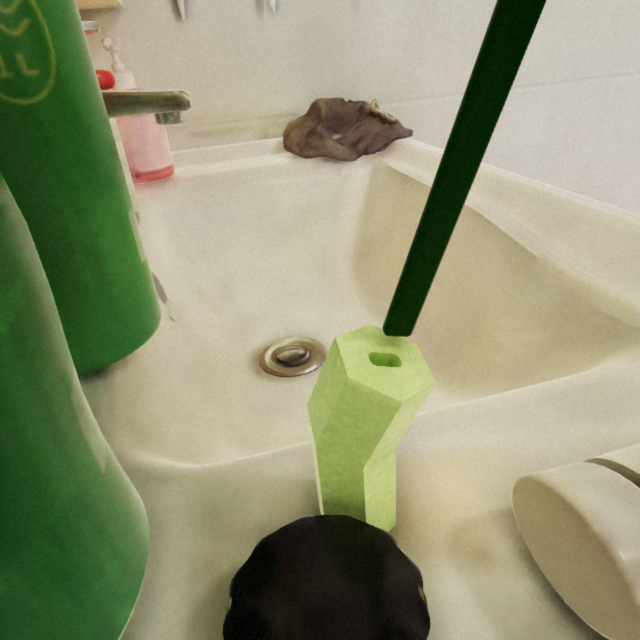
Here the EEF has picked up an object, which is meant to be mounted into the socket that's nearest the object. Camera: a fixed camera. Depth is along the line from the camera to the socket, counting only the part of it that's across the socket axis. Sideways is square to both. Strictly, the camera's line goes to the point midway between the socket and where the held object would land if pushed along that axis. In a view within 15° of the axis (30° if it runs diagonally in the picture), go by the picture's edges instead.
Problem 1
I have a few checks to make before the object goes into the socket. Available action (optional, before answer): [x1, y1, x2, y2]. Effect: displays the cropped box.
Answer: [320, 240, 480, 400]
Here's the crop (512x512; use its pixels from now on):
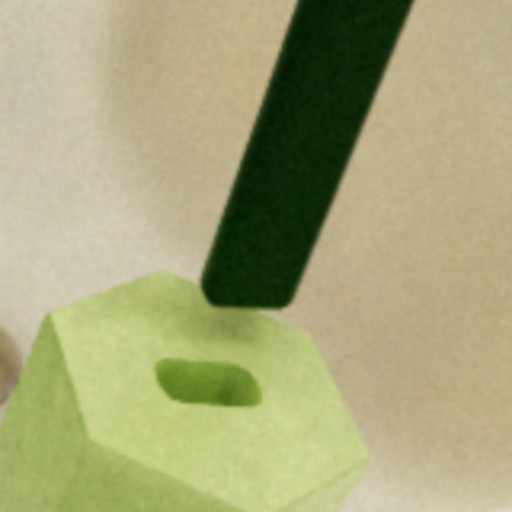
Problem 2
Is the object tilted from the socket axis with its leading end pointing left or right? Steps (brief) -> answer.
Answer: Leading end at [242, 300]
20 mm back along its center line: [311, 118]
If it were straight, that would be at [331, 126]
The difference has a component of 22.4 px left
At about 11.98 px/mm, that's 22.4 / 11.98 = 1.9 mm
Its rear end leans asin(1.9 / 20) = 5° that way, so its leading end points right
Answer: Right
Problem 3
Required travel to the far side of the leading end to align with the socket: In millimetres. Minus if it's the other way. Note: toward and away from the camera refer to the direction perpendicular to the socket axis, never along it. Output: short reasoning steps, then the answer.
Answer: Leading end at [242, 300], socket at [208, 382]
Gap along the axis ≈ 3.2 mm
Pushed straight in, it lands at [229, 326]
Its miss has a component of 60.0 px to the far side
Scale that way ≈ 6.56 px/mm
Offset = 60.0 / 6.56 = 9.1 mm
Answer: -9.1
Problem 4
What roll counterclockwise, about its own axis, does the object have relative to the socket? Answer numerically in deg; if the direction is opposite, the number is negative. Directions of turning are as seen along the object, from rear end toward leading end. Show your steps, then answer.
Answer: Across its leading end, its midline runs from [196, 298] to [287, 303]
Matched to the socket, that would run from [197, 299] to [286, 302]
So it's rolled about 2° clockwise
Answer: -2
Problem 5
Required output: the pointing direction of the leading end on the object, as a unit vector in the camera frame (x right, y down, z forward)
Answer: [-0.20, 0.79, 0.58]
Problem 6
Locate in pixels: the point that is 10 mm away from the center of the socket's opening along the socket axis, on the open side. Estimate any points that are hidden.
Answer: [251, 300]
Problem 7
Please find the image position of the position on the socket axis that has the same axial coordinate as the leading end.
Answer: [222, 357]
